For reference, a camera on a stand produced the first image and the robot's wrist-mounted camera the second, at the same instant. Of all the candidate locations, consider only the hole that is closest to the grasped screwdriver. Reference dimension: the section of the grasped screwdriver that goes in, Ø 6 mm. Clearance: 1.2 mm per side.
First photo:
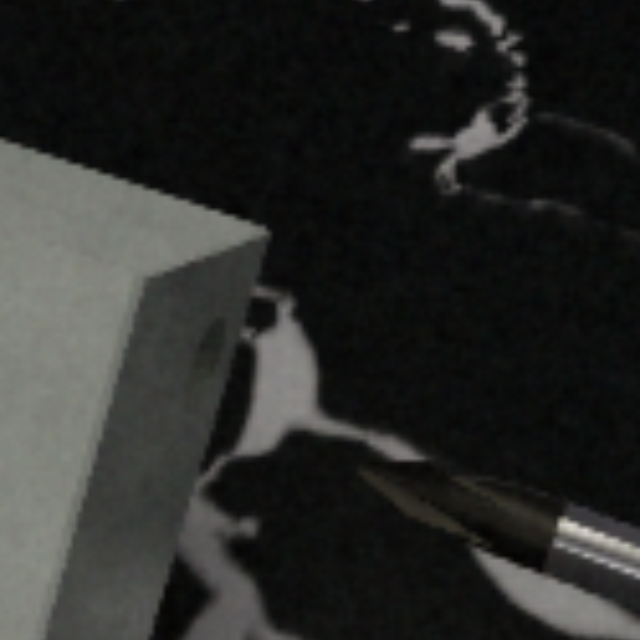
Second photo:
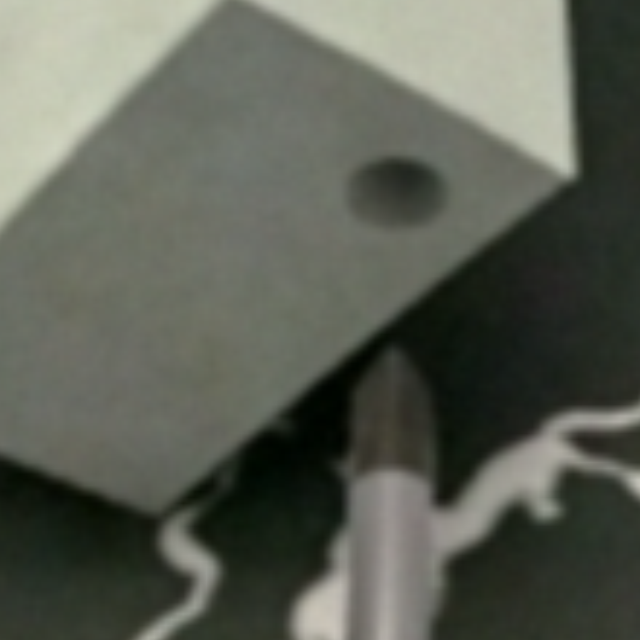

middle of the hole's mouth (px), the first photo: (204, 365)
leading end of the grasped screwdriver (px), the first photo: (362, 466)
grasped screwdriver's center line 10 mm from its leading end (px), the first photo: (481, 510)
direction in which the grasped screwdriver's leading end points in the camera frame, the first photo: [-0.91, -0.34, 0.25]
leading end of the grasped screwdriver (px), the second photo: (394, 351)
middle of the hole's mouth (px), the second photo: (396, 194)
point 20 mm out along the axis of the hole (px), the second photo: (395, 360)
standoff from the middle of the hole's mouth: 13.9 mm
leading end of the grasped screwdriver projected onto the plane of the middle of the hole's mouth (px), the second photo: (394, 238)
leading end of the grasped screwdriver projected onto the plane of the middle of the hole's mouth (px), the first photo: (202, 407)
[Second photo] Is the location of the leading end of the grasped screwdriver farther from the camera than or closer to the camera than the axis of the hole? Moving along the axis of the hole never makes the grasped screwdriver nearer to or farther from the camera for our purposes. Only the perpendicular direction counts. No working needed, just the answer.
farther
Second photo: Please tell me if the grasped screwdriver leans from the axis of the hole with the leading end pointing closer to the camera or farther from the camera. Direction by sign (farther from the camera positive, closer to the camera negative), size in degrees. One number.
0
